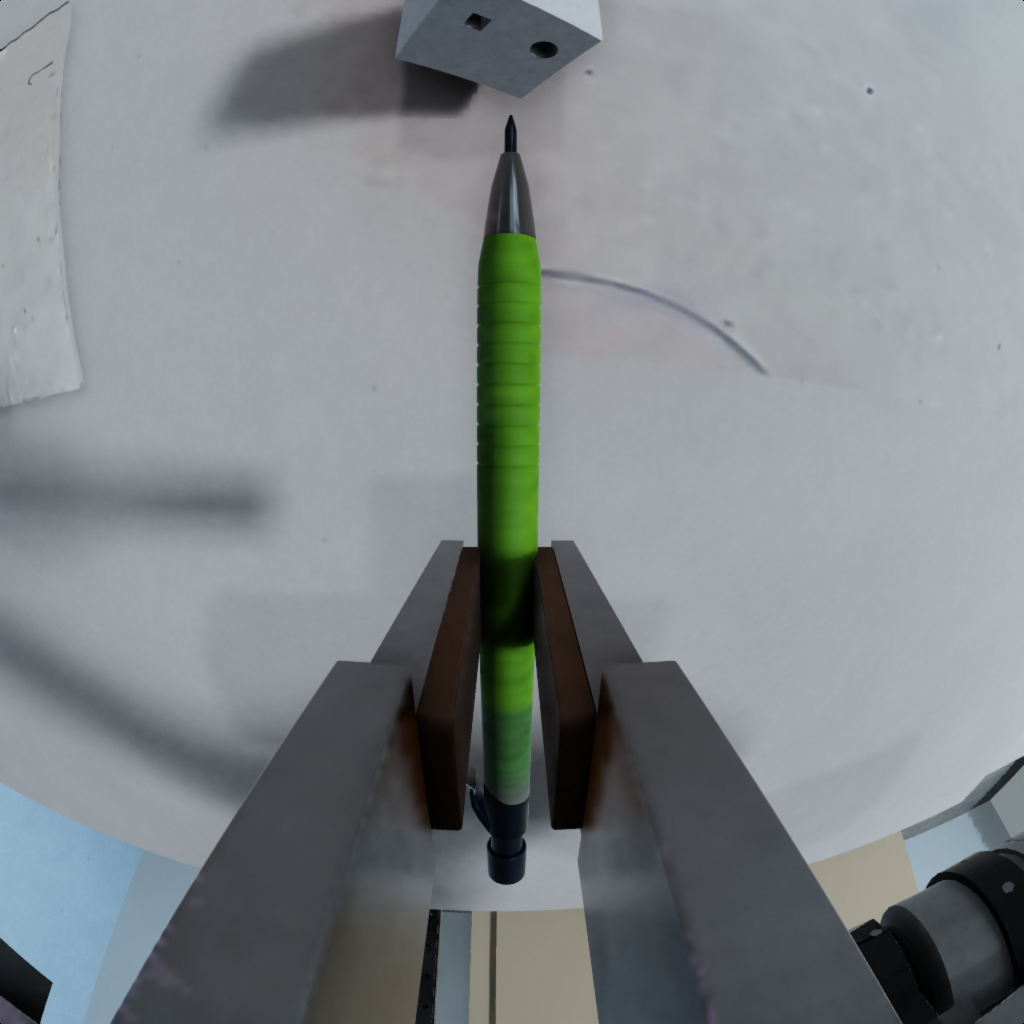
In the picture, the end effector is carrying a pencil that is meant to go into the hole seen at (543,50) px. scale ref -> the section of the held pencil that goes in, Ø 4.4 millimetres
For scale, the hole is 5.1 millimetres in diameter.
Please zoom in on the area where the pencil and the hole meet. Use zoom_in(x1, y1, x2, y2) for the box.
zoom_in(340, 0, 630, 290)
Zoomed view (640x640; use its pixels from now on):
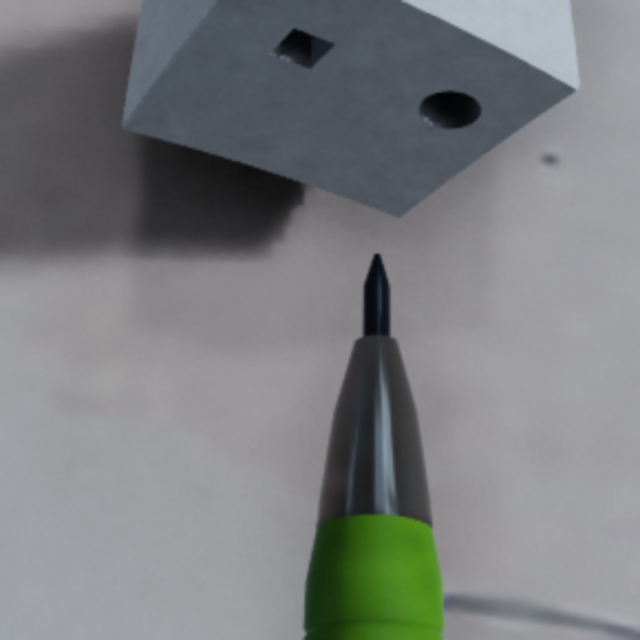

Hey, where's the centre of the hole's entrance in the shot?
[449, 110]

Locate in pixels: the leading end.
[377, 255]

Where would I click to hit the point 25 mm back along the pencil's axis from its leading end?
[372, 558]

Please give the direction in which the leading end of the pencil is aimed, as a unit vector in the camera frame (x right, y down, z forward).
[0.01, -0.97, -0.25]

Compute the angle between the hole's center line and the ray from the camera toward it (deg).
46°

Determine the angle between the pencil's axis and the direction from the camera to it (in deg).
59°

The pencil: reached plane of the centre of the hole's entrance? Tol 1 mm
No

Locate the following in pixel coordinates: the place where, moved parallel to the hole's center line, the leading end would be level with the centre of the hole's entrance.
[378, 93]

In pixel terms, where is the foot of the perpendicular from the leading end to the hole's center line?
[454, 272]

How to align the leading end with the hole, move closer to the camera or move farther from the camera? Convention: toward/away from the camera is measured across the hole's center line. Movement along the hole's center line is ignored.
Farther

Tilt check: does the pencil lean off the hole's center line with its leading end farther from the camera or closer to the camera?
Closer

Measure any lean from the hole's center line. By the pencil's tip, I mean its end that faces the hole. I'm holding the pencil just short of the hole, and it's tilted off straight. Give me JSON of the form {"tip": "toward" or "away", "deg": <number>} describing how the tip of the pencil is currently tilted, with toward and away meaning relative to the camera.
{"tip": "toward", "deg": 5}

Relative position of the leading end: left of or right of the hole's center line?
Left

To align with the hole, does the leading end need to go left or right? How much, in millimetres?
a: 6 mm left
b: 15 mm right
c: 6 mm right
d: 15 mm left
c
